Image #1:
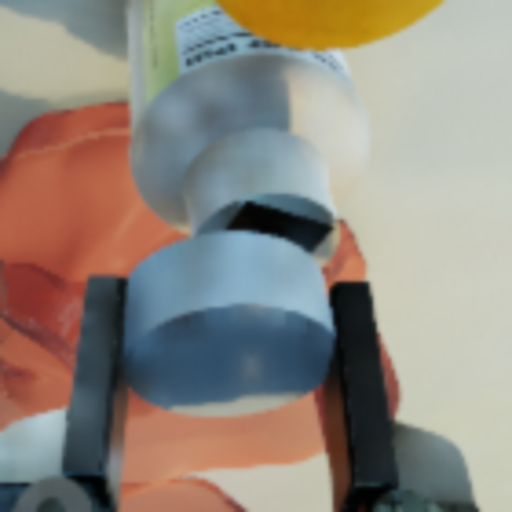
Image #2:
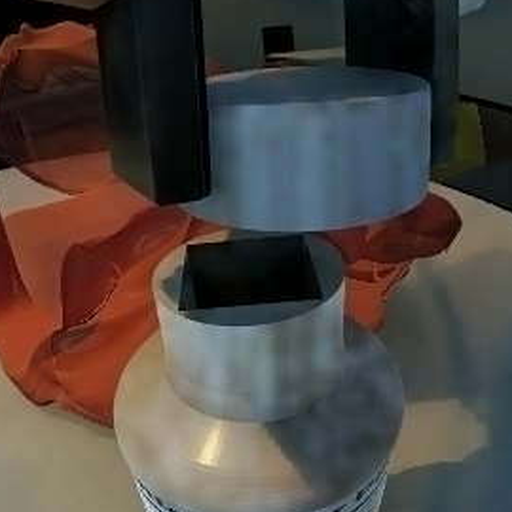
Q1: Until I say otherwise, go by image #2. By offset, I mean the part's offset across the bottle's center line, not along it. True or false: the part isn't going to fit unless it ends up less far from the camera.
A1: True
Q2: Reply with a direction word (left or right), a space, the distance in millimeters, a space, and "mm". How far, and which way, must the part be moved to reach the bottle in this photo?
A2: left 9.3 mm
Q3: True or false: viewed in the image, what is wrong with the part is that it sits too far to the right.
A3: True
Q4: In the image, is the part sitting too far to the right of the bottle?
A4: Yes
